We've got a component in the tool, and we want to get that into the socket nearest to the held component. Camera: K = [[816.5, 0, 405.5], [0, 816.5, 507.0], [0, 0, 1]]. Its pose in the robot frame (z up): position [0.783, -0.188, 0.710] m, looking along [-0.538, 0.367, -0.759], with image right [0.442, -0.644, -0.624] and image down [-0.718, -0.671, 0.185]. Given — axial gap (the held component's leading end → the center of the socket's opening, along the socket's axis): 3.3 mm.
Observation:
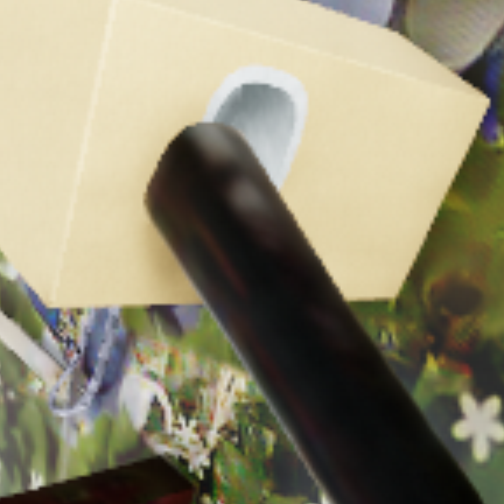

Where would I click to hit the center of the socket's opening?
(247, 149)
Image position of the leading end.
(191, 171)
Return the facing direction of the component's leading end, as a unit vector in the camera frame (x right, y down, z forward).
[-0.52, -0.81, 0.27]
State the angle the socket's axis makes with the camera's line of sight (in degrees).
45
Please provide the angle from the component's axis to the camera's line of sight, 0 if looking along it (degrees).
48
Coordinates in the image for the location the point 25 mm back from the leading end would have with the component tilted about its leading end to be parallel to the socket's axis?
(254, 230)
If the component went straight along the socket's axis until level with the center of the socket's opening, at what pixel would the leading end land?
(184, 163)
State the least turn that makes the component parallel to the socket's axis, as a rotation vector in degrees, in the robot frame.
[2, 0, 12]
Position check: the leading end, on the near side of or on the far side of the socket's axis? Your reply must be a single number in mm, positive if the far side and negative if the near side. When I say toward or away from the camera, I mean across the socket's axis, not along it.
-12.3
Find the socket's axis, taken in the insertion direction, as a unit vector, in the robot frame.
[0.00, 1.00, 0.00]
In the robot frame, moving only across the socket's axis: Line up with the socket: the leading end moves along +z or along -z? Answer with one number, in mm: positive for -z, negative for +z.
16.5
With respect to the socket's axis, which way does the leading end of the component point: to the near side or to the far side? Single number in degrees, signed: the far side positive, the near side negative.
-4
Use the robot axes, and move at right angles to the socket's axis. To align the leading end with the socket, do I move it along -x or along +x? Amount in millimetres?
5.9 mm +x
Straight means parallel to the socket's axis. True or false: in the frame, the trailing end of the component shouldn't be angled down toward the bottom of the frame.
True
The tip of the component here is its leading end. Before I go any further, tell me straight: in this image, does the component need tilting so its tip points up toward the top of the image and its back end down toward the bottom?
No
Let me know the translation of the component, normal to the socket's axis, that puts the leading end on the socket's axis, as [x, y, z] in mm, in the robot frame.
[5.9, 0.0, -16.5]
